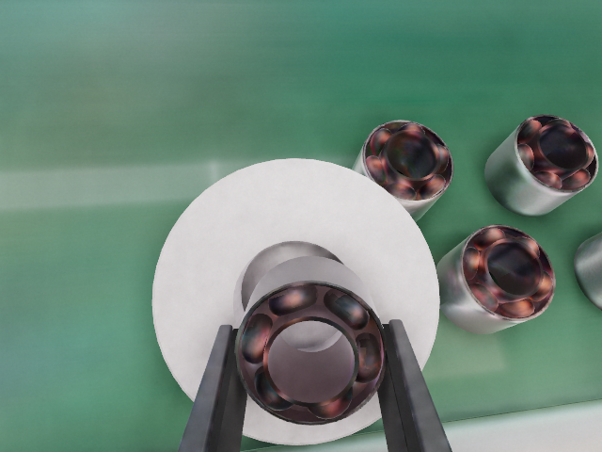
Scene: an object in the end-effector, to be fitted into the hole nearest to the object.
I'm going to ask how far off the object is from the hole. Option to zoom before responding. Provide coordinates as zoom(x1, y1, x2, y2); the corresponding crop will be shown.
zoom(170, 100, 480, 410)
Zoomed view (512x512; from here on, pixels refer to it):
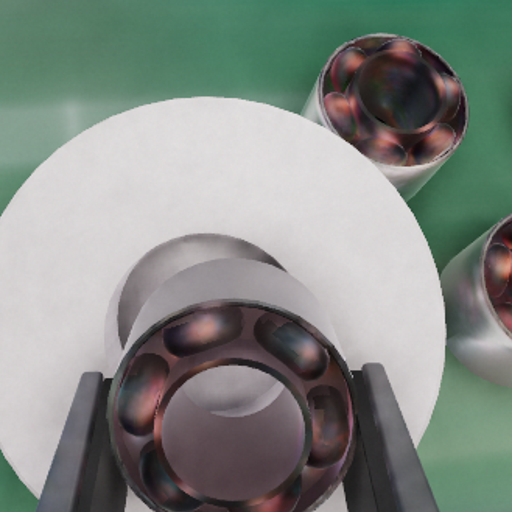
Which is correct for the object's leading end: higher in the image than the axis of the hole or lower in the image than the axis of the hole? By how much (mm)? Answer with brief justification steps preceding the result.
Leading end at x=232, y=359, hole at x=206, y=336
Gap along the axis ≈ 5.9 mm
Pushed straight in, it lands at x=232, y=354
Its miss has a component of 18.3 px toward the bottom of the picture
Scale that way ≈ 4.48 px/mm
Offset = 18.3 / 4.48 = 4.1 mm
Final answer: 4.1 mm lower
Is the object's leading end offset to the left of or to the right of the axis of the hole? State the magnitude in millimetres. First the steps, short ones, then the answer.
Leading end at x=232, y=359, hole at x=206, y=336
Gap along the axis ≈ 5.9 mm
Pushed straight in, it lands at x=232, y=354
Its miss has a component of 25.8 px to the right
Scale that way ≈ 4.5 px/mm
Offset = 25.8 / 4.5 = 5.7 mm
Final answer: 5.7 mm right
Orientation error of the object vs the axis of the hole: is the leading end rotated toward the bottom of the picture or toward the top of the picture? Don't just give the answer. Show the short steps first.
Leading end at x=232, y=359
30 mm back along its center line: x=232, y=417
If it were straight, that would be at x=233, y=394
The difference has a component of 23.3 px toward the bottom of the picture
At about 5.54 px/mm, that's 23.3 / 5.54 = 4.2 mm
Its tail end leans asin(4.2 / 30) = 8° that way, so its leading end points toward the top of the picture
Final answer: up
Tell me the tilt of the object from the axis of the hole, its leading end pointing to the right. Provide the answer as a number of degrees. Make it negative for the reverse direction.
0
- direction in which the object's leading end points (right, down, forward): [0.02, -0.16, 0.99]
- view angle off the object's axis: 20°
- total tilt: 8°
